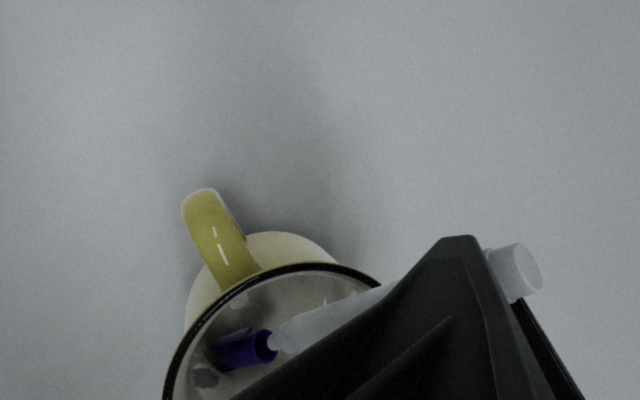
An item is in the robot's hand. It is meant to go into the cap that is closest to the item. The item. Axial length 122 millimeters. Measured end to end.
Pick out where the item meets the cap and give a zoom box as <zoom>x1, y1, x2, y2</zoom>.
<zoom>210, 290, 310, 390</zoom>
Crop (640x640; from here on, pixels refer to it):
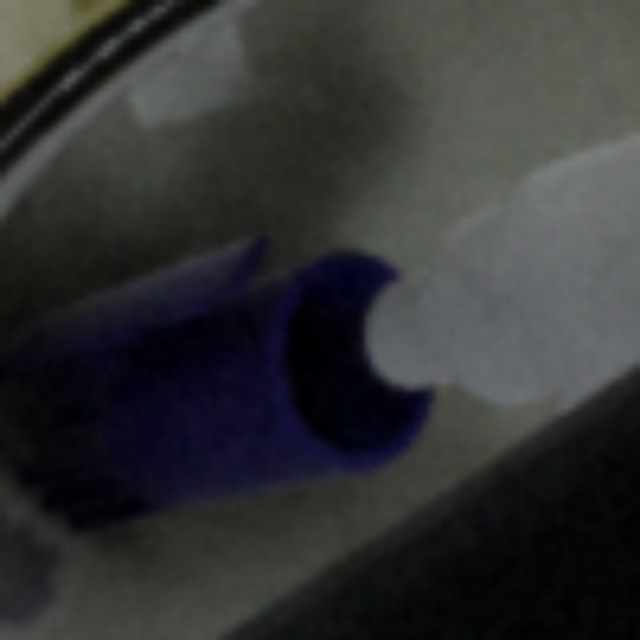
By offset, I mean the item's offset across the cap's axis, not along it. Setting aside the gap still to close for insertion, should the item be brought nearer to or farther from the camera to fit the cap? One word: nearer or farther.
farther
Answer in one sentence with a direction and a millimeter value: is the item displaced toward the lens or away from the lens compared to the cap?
It is displaced 4 mm toward the lens.
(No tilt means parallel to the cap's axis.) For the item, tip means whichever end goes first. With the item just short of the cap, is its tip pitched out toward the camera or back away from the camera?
Back away from the camera
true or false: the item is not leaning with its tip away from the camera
false
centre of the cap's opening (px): (356, 358)
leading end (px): (352, 350)
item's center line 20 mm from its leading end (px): (510, 303)
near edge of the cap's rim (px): (285, 378)
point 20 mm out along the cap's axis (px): (526, 312)
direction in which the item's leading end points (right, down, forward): [-0.63, 0.42, 0.66]
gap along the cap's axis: 0.006 m
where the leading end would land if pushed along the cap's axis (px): (308, 362)
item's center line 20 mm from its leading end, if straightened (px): (529, 301)
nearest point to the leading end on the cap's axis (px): (401, 346)
